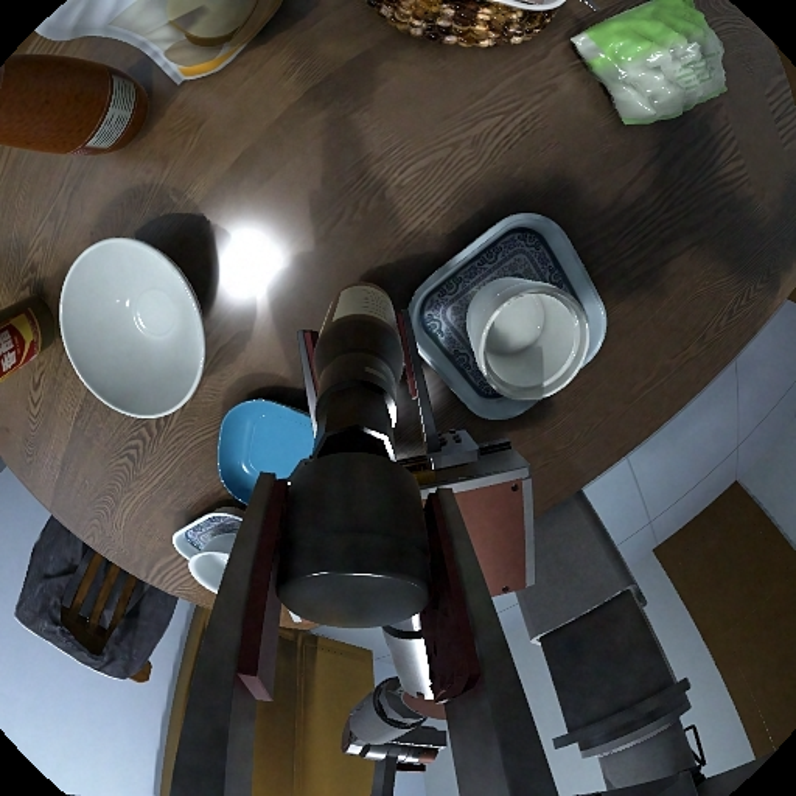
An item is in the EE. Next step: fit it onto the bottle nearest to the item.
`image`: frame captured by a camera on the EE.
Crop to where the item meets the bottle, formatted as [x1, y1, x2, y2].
[170, 280, 500, 610]
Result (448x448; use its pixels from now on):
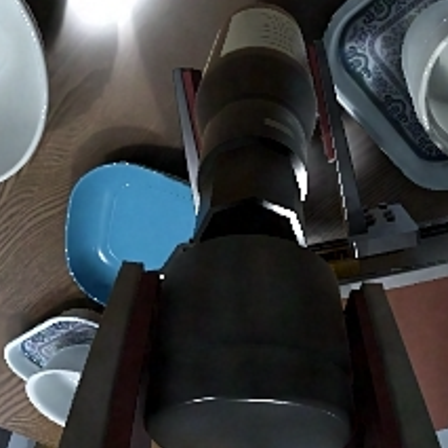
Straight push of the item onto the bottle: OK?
No. Swing the item's back end 5° nearer to the camera, pivoting on its leading end. Move the item 8.3 mm further from the camera. Then slide it straight on.
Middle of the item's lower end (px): x=250, y=299
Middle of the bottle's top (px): x=249, y=243
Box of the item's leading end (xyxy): [161, 234, 339, 347]
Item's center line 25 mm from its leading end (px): x=250, y=431
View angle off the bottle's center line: 40°
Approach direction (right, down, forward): [-0.08, -0.50, 0.86]
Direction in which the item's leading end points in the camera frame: [-0.08, -0.57, 0.82]
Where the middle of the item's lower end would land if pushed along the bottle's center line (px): x=252, y=214
